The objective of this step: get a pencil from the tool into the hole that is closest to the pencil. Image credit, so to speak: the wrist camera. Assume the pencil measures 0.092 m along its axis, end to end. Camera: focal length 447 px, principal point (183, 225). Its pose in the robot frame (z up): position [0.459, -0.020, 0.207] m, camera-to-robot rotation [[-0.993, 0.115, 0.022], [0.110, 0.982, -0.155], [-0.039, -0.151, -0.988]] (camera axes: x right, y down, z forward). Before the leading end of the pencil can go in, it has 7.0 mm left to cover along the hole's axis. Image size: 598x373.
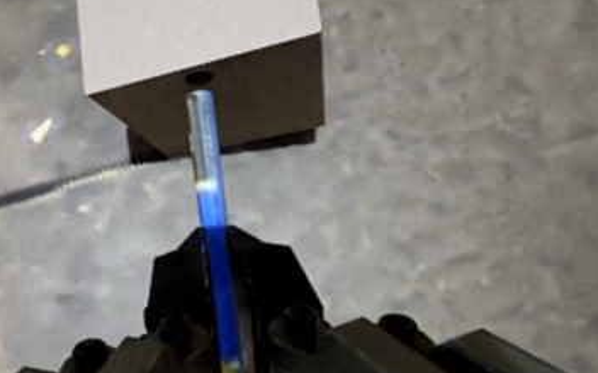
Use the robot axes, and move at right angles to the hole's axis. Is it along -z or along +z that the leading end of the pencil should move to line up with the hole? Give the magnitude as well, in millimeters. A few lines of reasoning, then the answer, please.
Move right ≈ 0.9 mm, along [-1.00, 0.00, 0.05]
Move farther from the camera ≈ 3.5 mm, along [-0.05, 0.00, -1.00]
z: 0.9 × 0.05 + 3.5 × -1.0 = -3.5 mm
Answer: -z, 3.5 mm
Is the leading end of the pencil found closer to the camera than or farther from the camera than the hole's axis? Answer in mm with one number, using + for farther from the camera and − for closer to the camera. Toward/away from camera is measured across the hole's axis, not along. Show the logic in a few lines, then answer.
Leading end at (198, 94), hole at (199, 78)
Gap along the axis ≈ 7.0 mm
Pushed straight in, it lands at (195, 73)
Its miss has a component of 5.5 px closer to the camera
Scale that way ≈ 1.56 px/mm
Offset = 5.5 / 1.56 = 3.5 mm
Answer: -3.5
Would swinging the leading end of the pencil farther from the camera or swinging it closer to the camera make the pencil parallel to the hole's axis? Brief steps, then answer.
If it were straight, the pencil would be seen about 65° from end-on
It's seen about 74° from end-on
Its back end leans 74 - 65 = 9° farther from the camera, so its leading end points closer to the camera
Answer: Farther
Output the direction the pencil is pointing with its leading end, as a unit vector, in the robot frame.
[0.01, -0.99, 0.16]
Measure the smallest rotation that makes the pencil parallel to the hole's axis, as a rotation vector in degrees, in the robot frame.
[9, 0, 0]
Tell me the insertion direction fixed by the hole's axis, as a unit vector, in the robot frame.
[0.00, -1.00, 0.00]
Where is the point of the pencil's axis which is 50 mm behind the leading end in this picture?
(218, 260)
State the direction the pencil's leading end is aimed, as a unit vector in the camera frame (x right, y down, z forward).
[-0.12, -0.99, 0.00]
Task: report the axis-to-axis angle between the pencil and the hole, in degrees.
9°
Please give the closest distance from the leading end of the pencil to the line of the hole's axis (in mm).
3.6 mm
